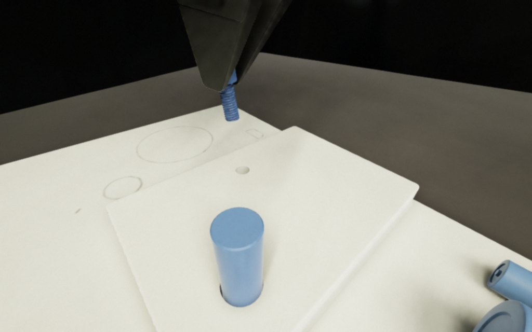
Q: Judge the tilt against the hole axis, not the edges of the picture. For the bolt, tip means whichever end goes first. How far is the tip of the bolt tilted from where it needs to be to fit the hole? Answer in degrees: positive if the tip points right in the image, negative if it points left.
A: +7°
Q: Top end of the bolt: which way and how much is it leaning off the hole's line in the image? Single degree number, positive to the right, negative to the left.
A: -7°
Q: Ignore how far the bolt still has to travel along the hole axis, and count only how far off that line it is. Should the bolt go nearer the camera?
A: Yes
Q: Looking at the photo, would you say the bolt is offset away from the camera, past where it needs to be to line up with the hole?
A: Yes
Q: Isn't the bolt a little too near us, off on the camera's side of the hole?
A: No
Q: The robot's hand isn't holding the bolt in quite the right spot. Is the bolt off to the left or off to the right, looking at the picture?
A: It's off to the left.
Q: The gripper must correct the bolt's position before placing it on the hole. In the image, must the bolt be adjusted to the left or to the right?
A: To the right
